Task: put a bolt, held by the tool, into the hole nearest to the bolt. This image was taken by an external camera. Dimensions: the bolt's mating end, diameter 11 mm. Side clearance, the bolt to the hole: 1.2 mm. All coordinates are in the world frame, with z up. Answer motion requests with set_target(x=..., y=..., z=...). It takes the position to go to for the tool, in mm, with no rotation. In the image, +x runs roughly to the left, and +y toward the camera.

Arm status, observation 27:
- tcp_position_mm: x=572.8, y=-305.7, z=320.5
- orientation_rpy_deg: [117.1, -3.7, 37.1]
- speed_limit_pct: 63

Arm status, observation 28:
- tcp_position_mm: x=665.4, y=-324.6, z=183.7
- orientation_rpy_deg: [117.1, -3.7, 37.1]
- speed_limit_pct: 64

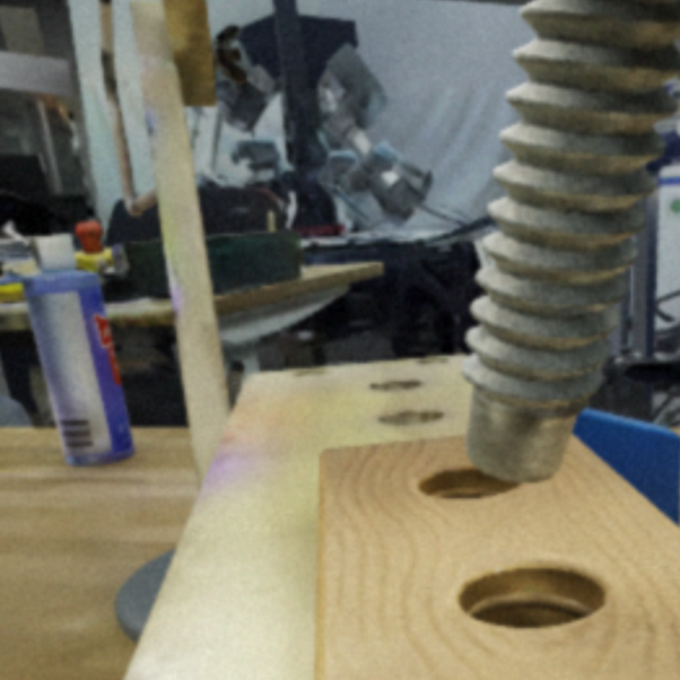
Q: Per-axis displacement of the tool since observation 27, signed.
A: x=92.6, y=-18.9, z=-136.8

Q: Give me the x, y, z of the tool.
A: x=665.4, y=-324.6, z=183.7

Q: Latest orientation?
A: [117.1, -3.7, 37.1]

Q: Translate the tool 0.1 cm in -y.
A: set_target(x=665.4, y=-325.6, z=183.7)

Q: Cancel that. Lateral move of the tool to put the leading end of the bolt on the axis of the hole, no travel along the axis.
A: set_target(x=664.1, y=-325.8, z=183.7)
